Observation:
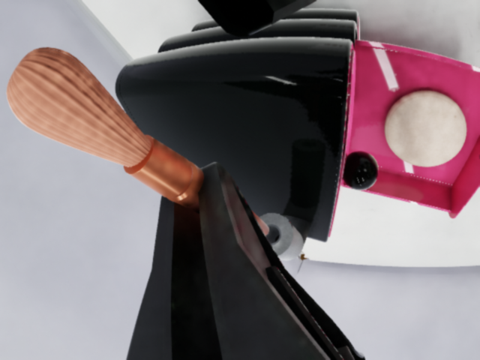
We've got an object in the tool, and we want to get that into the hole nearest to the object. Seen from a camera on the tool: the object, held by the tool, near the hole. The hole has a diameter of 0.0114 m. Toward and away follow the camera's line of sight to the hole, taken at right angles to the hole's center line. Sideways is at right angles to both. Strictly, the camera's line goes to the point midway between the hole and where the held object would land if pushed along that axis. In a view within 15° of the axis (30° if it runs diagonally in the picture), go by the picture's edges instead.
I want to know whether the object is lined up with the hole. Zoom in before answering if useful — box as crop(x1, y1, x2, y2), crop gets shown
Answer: crop(220, 190, 320, 290)
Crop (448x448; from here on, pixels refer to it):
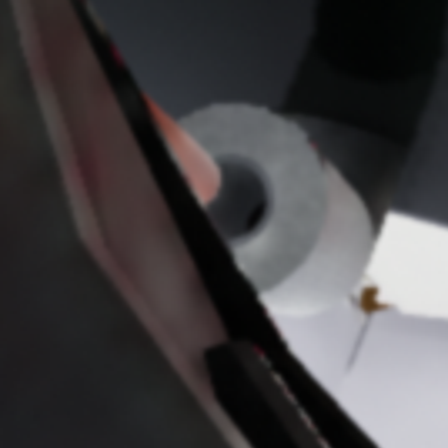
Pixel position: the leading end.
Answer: (199, 182)
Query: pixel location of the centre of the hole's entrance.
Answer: (227, 200)
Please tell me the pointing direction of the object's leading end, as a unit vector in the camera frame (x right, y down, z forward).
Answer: [0.38, 0.37, 0.85]
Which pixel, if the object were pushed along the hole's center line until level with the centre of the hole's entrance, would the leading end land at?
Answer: (237, 204)
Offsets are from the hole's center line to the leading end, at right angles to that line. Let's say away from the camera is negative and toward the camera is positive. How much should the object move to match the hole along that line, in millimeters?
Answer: -1.6 mm
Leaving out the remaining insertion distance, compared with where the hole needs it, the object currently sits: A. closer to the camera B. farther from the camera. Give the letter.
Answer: A
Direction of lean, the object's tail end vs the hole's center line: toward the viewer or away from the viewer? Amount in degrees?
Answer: Unclear from this view: probably between 20.0 degrees toward and 18.0 degrees away. I'd look again from closer, or from another side.
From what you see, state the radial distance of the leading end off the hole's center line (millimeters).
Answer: 1.6 mm
